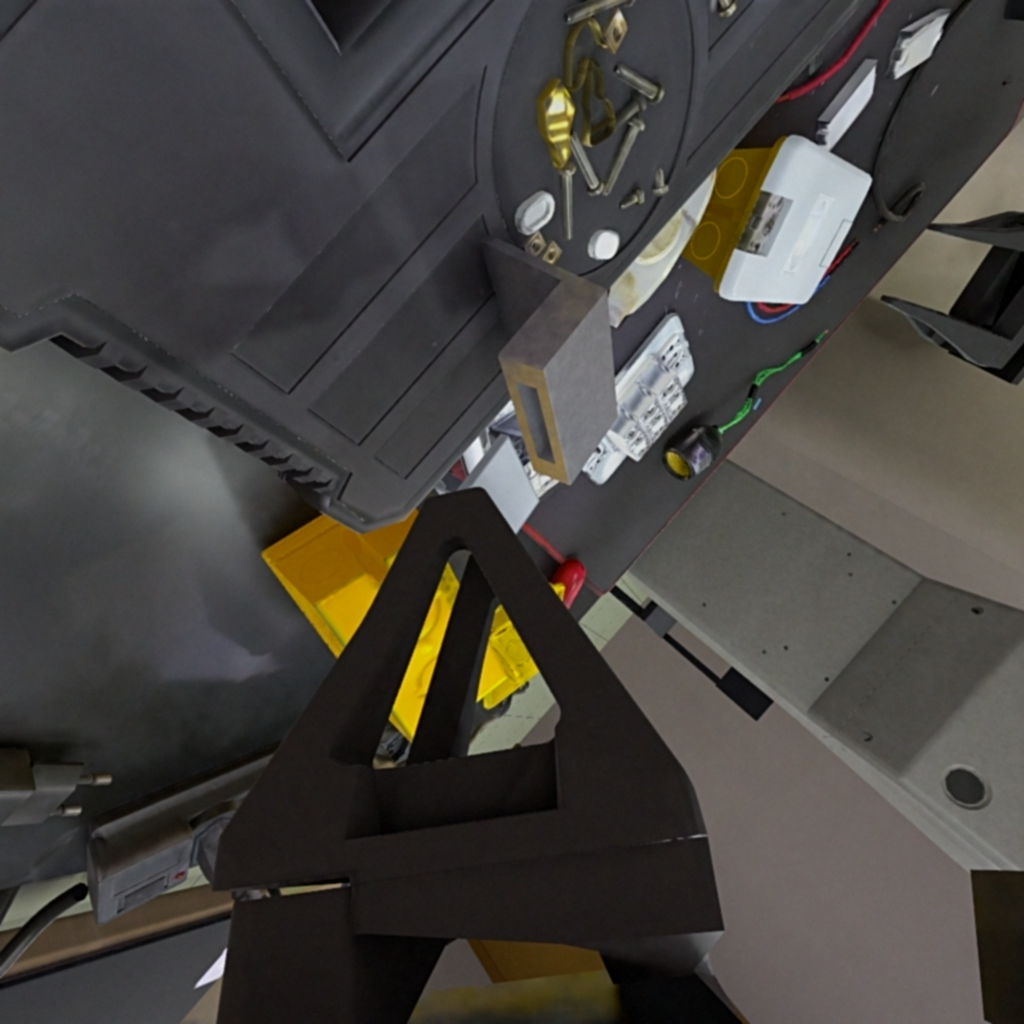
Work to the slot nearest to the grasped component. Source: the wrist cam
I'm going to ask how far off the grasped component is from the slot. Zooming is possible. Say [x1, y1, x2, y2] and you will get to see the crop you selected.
[380, 320, 610, 550]
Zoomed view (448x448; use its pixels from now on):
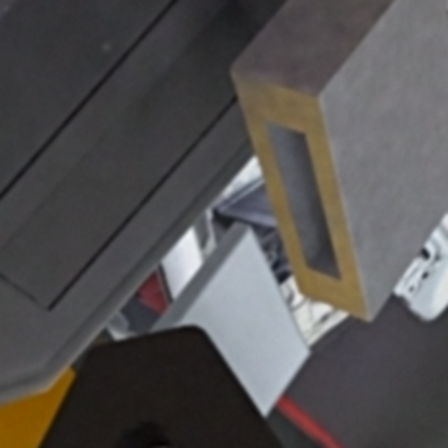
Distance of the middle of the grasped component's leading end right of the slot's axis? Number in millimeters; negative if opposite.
4
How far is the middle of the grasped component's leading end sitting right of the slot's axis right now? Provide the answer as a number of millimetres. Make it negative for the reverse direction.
4
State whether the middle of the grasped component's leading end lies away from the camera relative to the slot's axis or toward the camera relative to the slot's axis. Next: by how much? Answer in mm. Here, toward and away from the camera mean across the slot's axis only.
2 mm toward
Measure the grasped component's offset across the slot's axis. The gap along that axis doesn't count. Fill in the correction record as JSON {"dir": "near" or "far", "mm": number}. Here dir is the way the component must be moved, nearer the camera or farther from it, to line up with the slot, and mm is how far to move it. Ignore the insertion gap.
{"dir": "far", "mm": 2}
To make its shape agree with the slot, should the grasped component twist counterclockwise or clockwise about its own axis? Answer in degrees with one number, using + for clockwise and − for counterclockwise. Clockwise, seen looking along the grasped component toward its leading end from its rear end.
7
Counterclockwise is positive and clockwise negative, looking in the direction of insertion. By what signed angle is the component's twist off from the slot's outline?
+7°
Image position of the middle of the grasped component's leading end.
x=275, y=291
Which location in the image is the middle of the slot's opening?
x=305, y=206
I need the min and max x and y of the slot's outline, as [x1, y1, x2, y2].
[264, 120, 341, 281]
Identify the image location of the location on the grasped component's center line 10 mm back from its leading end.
x=235, y=345
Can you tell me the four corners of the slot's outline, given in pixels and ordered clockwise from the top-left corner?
x=264, y=120, x=305, y=133, x=341, y=281, x=306, y=267
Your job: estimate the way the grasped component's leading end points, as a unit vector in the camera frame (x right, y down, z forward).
[0.55, -0.76, 0.35]
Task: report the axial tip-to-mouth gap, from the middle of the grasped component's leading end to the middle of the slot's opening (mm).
15
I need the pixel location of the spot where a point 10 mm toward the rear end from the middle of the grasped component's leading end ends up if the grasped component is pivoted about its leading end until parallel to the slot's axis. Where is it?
x=235, y=345
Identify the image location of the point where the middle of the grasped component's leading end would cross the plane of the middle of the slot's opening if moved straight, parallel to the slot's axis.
x=331, y=216
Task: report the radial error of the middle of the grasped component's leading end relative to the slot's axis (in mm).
4
